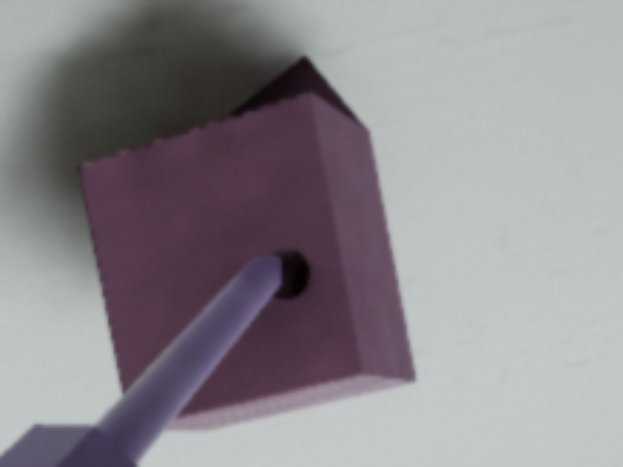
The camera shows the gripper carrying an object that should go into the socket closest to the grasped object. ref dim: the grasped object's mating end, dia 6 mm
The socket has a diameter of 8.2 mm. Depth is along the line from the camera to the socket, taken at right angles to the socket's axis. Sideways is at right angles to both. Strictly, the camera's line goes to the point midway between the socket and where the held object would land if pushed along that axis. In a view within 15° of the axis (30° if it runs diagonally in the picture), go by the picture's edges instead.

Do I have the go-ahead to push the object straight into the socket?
Not yet. Swing the object's rear end 12° toward the top of the picture and 14° further from the camera, pivoting on its leading end. Shift the object 1.5 mm toward the bottom of the picture and 1.2 mm nearer to the camera. Then guide it straight in.
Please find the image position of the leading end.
(275, 261)
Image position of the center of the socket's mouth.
(285, 274)
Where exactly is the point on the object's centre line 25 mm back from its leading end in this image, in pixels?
(249, 291)
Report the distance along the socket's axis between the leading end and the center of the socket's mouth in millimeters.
3.3 mm
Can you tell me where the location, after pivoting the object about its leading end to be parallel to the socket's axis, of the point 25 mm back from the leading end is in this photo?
(223, 244)
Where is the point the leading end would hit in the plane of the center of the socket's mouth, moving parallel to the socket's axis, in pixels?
(281, 263)
